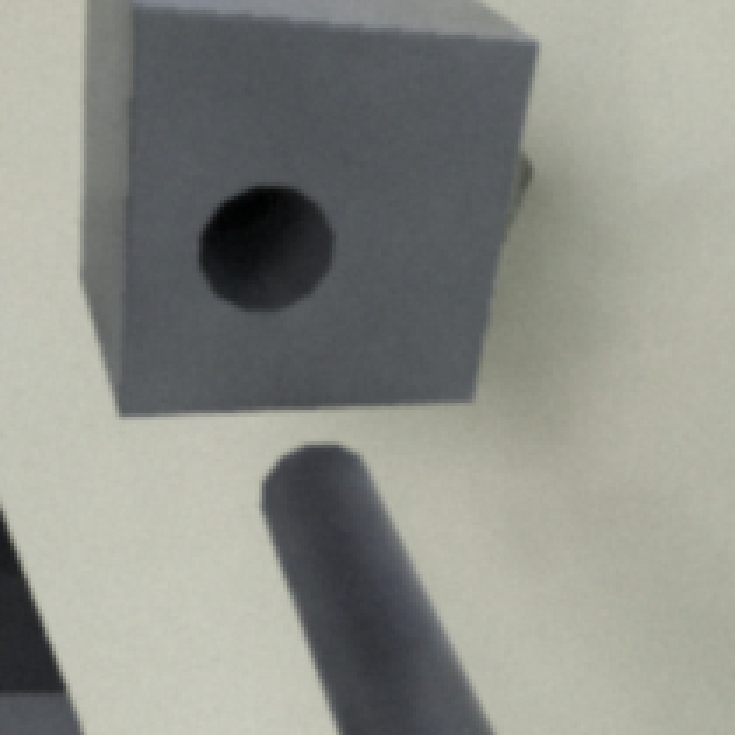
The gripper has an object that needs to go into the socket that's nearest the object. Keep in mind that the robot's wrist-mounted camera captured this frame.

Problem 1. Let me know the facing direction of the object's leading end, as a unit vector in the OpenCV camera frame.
[-0.37, -0.50, 0.78]
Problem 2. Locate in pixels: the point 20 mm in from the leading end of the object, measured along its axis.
(365, 608)
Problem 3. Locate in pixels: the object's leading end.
(313, 482)
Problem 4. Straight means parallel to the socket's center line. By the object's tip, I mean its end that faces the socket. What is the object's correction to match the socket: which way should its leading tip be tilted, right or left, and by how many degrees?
Left, 1.8 degrees
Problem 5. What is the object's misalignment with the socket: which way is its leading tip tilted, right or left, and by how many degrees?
Right, 1.8 degrees
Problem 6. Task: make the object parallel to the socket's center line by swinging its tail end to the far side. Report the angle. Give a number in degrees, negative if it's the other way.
0.8
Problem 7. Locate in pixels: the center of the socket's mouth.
(268, 250)
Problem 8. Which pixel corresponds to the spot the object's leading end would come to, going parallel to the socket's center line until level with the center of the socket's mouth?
(283, 421)
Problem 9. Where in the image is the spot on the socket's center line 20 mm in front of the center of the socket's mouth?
(322, 343)
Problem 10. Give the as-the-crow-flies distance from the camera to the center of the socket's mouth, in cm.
12.8 cm
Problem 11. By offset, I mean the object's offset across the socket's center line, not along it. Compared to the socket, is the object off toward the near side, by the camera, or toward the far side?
Toward the far side, 19 mm.
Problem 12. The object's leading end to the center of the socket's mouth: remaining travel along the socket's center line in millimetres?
12 mm
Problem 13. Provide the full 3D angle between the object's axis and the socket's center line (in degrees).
2.0
